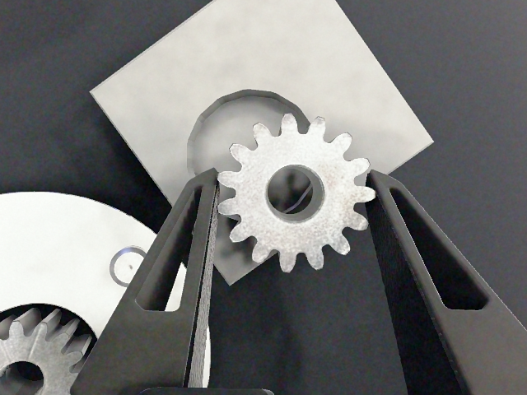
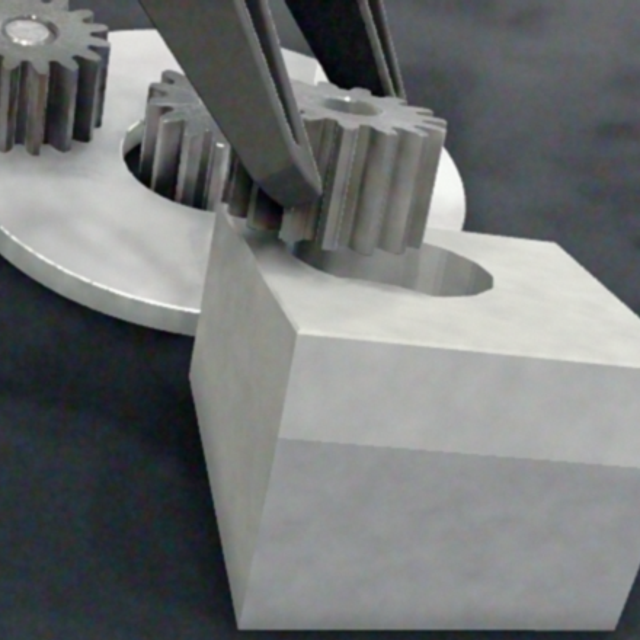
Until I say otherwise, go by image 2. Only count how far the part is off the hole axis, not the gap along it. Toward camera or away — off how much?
8.0 mm toward the camera.
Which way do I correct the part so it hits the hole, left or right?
right
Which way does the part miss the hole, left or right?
left
